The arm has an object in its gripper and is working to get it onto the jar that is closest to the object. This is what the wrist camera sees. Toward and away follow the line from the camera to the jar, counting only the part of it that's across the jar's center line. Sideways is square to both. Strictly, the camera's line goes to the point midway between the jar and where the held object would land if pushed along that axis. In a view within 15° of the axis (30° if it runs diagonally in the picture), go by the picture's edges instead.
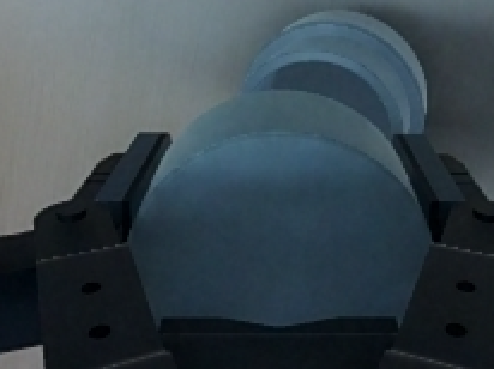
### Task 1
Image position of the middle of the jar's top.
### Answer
(315, 135)

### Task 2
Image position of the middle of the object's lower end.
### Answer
(281, 214)

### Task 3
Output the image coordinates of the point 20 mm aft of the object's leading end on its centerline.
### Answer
(280, 270)

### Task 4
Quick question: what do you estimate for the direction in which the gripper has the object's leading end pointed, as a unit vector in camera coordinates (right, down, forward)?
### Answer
[-0.02, -0.21, 0.98]

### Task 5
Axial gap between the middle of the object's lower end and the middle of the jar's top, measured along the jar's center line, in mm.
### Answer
32.3 mm

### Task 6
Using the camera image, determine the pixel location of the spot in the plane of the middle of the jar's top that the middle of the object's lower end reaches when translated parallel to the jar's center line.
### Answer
(313, 157)

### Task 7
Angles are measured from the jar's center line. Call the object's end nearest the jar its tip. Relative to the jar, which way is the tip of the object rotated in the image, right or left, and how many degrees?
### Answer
Left, 13 degrees

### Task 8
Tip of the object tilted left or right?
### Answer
Left

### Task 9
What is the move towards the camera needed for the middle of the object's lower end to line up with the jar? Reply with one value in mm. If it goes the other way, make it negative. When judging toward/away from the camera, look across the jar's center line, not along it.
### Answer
+5.2
